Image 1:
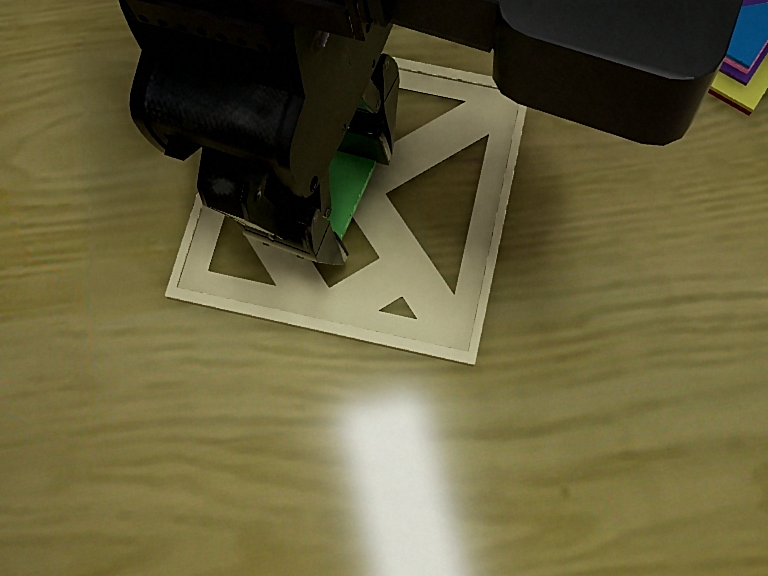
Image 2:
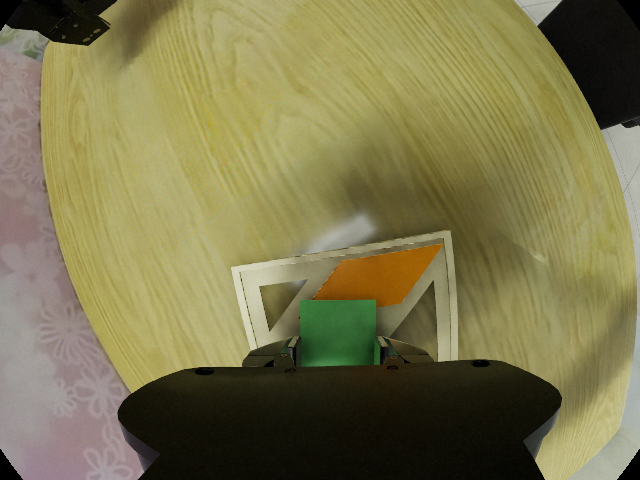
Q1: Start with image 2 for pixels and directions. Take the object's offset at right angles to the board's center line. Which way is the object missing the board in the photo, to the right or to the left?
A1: It's missing it to the left.
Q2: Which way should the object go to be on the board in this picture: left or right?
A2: right
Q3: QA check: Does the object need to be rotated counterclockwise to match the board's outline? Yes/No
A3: Yes
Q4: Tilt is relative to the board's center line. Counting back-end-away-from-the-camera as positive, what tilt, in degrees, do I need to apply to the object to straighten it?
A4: 11 degrees
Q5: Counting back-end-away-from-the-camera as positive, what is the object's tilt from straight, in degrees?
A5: -11 degrees
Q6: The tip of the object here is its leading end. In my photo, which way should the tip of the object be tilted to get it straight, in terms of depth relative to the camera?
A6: Toward the camera
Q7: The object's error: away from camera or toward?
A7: Toward the camera.
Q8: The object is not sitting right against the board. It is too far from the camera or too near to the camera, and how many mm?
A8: Too near to the camera, by 15.6 mm.
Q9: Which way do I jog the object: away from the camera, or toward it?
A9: away
